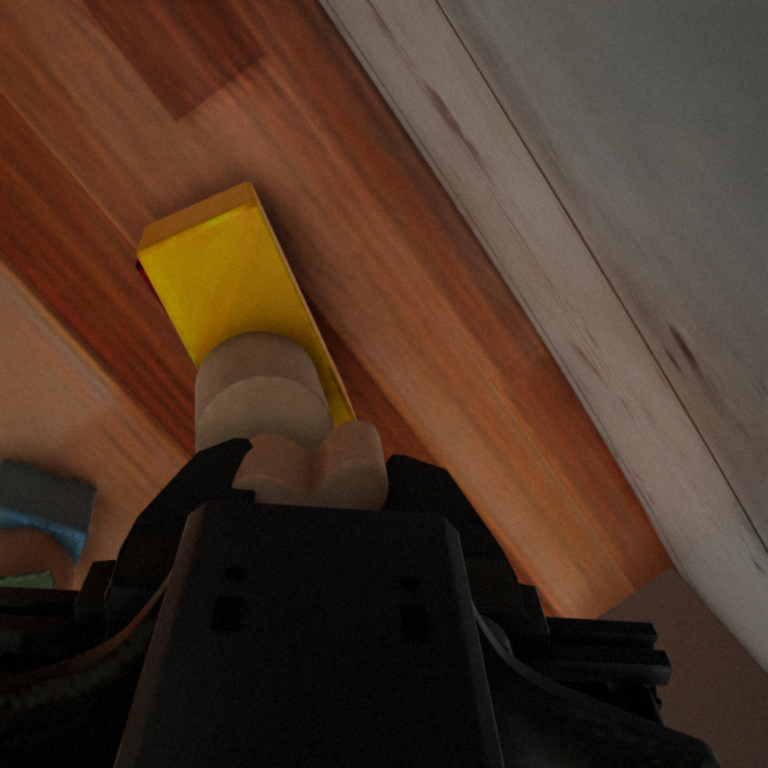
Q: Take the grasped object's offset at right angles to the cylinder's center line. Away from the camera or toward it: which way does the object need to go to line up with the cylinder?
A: toward

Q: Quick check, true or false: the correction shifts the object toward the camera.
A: True

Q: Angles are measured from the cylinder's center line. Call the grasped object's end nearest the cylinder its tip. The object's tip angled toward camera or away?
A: away

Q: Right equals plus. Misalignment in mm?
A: 8.2 mm

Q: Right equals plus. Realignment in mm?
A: -8.2 mm

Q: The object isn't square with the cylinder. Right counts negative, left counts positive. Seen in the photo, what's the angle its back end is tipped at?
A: 6°

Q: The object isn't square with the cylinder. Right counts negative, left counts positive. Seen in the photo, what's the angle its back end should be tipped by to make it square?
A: -6°

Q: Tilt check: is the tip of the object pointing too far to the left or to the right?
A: right

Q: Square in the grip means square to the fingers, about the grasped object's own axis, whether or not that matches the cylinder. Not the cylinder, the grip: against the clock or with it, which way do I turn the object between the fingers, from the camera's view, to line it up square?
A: with
